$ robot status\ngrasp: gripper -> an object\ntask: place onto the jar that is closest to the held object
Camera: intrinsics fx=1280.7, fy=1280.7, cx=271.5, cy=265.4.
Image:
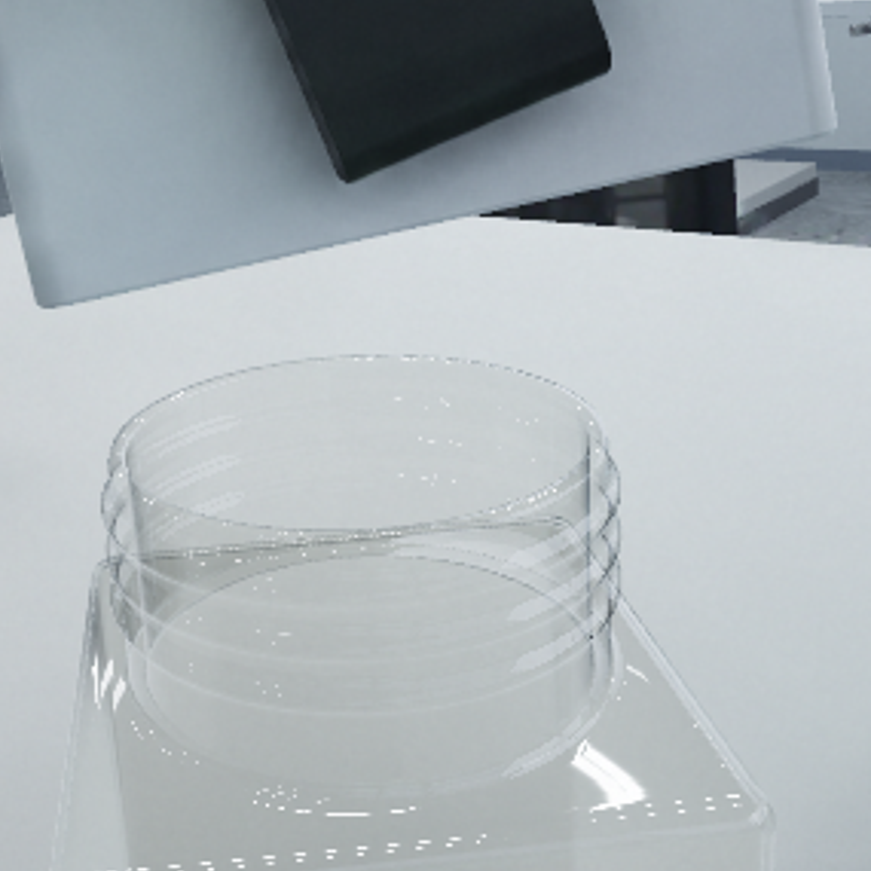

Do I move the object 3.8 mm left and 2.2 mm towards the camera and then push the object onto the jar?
Not yet. Swing the object's tail end 9° right and 4° towards the camera, pivoting on its lower end. Then make that move, and slide it straight on.
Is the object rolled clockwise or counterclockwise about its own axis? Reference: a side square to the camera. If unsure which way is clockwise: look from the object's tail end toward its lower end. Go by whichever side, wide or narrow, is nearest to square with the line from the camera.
Counterclockwise
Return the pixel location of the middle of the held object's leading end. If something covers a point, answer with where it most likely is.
(383,188)
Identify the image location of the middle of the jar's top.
(354,429)
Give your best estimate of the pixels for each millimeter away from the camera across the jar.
3.9
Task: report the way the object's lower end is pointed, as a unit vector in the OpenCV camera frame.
[0.21, 0.97, 0.15]
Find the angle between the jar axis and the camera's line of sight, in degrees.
69°
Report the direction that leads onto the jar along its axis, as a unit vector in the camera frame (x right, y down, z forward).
[0.07, 0.97, 0.23]
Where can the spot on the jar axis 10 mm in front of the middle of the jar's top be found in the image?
(348,325)
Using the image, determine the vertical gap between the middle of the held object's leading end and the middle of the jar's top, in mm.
22.0 mm
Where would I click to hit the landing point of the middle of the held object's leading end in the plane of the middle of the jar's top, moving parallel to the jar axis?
(394,419)
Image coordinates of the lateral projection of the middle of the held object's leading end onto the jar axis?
(341,195)
